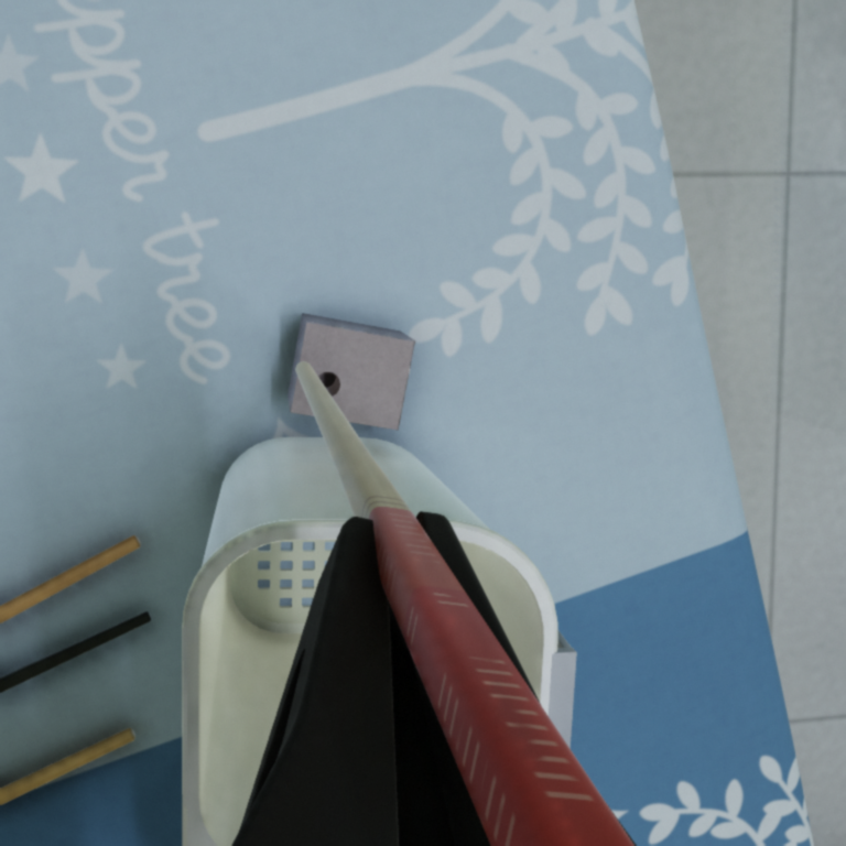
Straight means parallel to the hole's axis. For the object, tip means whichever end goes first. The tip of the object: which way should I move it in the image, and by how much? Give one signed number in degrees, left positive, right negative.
-2°

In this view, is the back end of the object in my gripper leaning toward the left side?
No

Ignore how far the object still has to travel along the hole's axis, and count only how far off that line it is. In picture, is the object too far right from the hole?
No

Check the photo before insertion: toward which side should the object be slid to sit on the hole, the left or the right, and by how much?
The right, 6.8 mm

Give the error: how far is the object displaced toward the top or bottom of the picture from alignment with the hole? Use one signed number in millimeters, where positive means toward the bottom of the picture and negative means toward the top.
-5.6 mm

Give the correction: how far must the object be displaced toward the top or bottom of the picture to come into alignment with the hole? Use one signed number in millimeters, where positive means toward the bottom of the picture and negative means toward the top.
+5.6 mm
